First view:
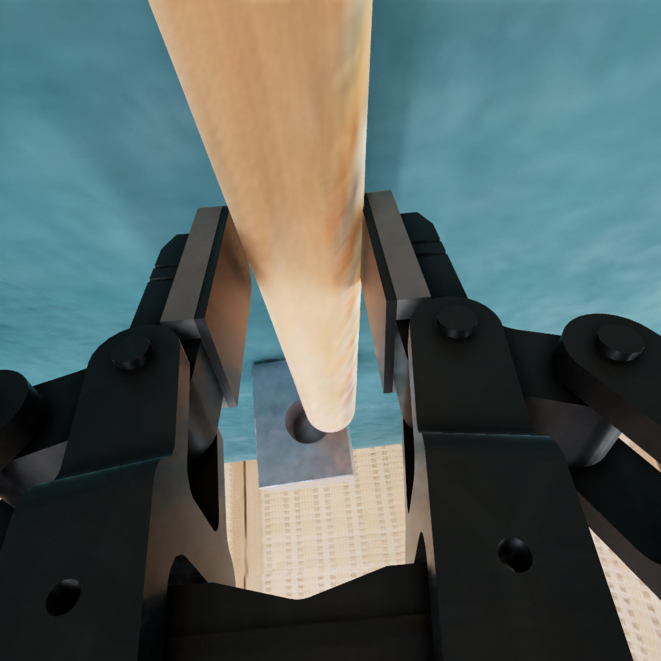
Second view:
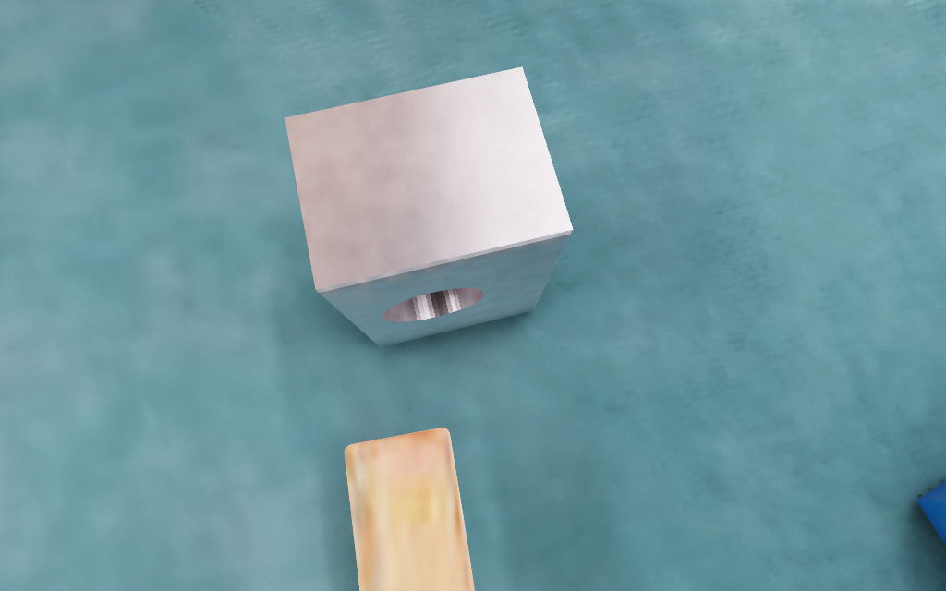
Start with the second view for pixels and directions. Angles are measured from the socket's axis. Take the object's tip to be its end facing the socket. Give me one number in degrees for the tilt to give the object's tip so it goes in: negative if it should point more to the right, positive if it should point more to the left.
+4°
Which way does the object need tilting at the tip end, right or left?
Left
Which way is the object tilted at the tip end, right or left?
Right
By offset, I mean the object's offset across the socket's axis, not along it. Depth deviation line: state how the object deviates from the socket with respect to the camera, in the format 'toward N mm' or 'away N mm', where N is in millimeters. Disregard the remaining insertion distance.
toward 1.3 mm
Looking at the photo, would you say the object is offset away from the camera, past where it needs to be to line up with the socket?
No
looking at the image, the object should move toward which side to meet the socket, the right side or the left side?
the right side
